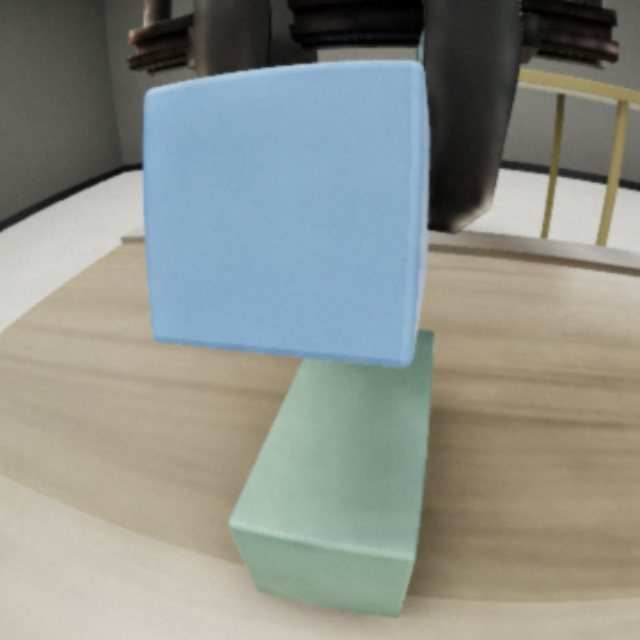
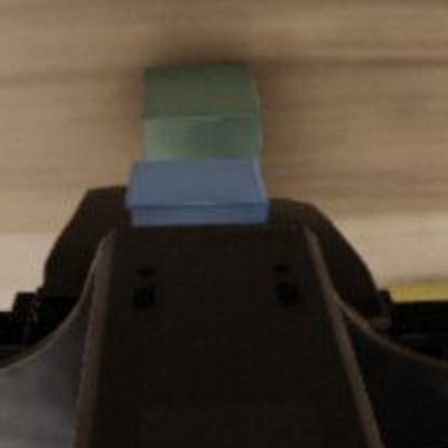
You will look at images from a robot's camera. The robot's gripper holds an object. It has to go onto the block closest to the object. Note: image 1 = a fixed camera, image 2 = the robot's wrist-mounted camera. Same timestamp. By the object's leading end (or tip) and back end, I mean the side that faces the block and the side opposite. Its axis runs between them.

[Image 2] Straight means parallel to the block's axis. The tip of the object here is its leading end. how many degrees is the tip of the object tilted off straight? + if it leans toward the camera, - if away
-16°

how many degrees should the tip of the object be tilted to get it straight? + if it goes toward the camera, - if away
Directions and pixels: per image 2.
+16°

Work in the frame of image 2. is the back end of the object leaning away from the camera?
no

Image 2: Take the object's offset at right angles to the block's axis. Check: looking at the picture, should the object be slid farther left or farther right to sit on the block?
Farther right

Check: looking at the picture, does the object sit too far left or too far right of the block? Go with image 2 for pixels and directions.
Too far left

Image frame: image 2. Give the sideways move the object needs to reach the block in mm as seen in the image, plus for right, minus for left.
+3.1 mm
